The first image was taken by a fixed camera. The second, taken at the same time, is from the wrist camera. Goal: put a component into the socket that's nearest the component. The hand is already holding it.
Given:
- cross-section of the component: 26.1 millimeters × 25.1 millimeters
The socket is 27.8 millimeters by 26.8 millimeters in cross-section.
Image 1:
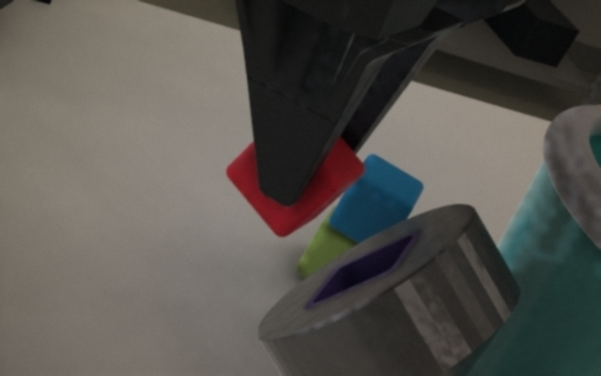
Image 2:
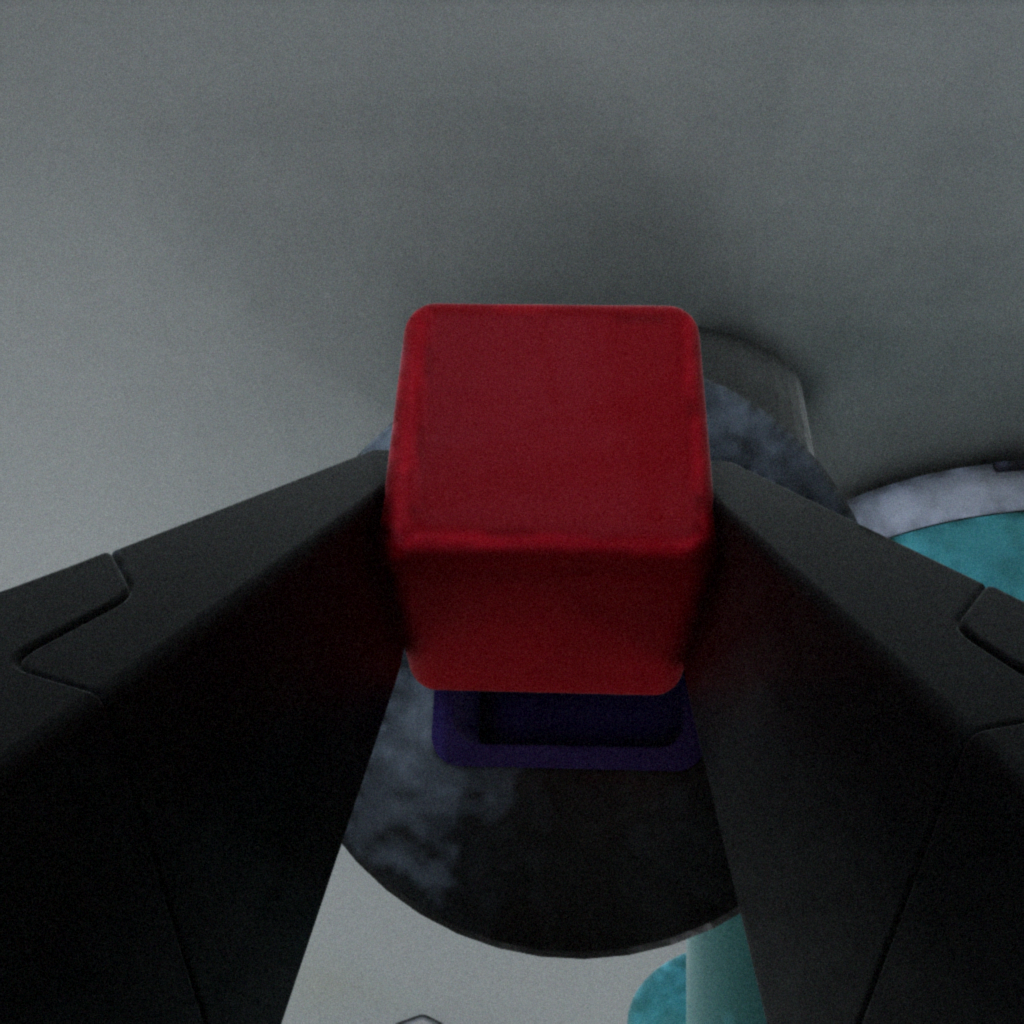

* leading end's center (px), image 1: [325, 205]
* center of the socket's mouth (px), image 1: [363, 268]
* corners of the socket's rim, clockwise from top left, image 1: [339, 267], [415, 233], [390, 269], [310, 305]
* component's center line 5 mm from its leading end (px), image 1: [314, 192]
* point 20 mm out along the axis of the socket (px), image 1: [328, 210]
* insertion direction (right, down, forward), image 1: [0.51, 0.85, 0.13]
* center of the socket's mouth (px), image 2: [568, 626]
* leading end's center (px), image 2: [547, 578]
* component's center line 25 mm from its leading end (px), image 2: [549, 424]
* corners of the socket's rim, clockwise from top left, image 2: [463, 517], [680, 513], [684, 748], [451, 743]
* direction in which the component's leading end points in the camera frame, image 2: [0.02, 0.54, 0.84]
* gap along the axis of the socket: 2.16 cm
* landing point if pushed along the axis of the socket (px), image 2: [570, 624]
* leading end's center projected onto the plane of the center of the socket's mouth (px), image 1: [363, 268]

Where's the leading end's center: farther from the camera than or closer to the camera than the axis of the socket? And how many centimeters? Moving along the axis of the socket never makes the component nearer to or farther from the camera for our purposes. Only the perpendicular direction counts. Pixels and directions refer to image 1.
farther, 0.03 cm

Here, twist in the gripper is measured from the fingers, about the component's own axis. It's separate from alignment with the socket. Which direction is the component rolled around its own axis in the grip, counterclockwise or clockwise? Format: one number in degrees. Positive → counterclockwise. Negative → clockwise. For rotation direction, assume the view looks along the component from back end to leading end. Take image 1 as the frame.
1.2

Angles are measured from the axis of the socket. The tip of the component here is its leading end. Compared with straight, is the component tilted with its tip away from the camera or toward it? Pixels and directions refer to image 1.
It's tilted with its tip toward the camera.

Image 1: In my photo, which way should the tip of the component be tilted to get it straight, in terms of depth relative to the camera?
Away from the camera

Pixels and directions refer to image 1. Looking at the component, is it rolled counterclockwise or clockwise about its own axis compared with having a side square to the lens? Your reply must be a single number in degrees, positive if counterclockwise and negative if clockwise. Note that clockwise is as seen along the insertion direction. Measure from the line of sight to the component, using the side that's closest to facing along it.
-26.4

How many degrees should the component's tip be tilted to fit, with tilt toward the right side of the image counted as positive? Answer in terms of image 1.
-9.3°

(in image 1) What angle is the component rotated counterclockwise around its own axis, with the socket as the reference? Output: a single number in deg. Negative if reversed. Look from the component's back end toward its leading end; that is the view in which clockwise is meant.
1.3

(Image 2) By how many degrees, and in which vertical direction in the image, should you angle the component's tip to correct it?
14.0° up

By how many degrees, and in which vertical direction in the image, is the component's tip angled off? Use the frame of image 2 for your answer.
14.0° down

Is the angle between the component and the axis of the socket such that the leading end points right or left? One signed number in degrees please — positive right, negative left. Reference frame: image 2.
-7.7

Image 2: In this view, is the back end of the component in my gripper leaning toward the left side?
No
